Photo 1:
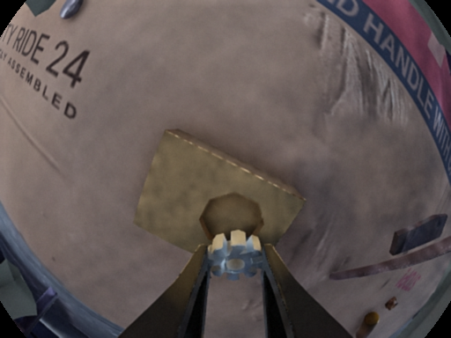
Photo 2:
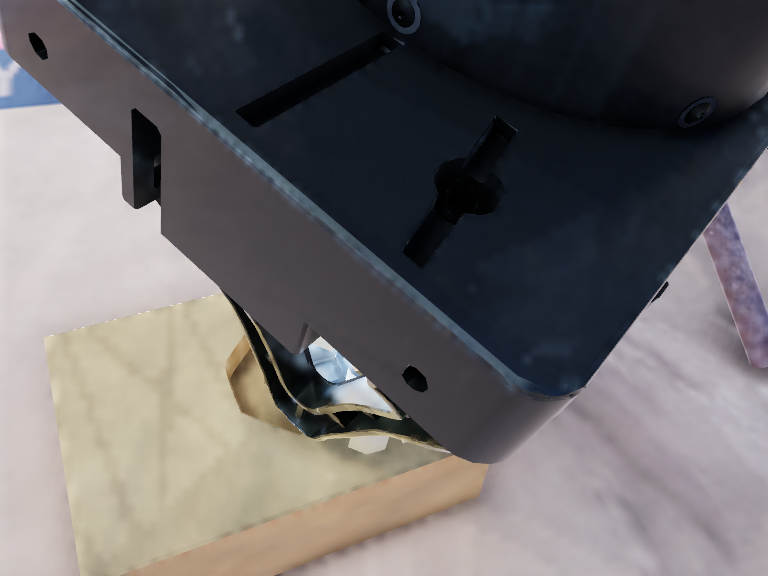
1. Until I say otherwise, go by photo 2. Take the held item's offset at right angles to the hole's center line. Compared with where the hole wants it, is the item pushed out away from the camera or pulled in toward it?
Pulled in
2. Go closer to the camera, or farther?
Farther.
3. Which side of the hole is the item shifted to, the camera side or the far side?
The camera side, 9.4 mm.
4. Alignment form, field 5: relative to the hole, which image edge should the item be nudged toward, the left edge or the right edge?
Left edge
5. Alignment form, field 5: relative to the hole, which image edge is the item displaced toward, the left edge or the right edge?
Right edge
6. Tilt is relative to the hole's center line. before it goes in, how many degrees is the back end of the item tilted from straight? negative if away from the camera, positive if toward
+4°
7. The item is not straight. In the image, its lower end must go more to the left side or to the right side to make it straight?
right
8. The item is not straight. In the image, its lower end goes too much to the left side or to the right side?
left
